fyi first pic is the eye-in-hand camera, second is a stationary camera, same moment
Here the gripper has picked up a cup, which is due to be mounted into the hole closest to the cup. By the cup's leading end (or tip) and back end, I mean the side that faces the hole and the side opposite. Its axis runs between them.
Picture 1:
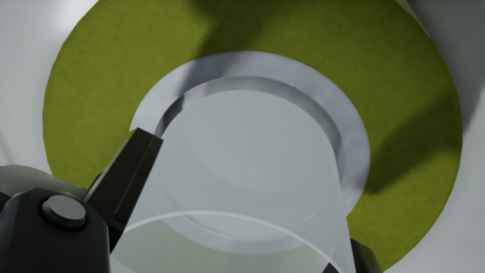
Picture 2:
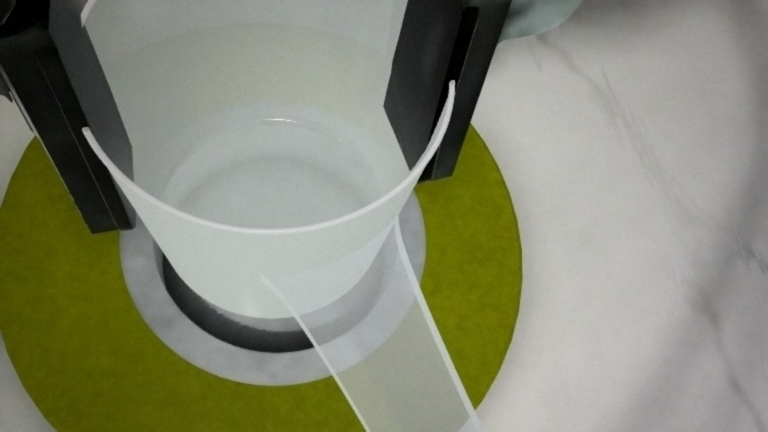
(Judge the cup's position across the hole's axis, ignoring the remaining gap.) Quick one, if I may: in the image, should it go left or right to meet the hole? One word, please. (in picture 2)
right
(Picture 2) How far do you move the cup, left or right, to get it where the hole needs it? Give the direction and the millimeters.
1.5 mm right
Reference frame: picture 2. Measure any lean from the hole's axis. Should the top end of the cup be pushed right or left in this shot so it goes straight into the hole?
Right.
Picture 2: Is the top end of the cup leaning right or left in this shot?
Left.
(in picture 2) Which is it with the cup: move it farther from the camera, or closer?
Move it closer to the camera, 1.7 mm.
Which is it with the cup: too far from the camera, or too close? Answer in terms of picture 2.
Too far from the camera, 1.7 mm.
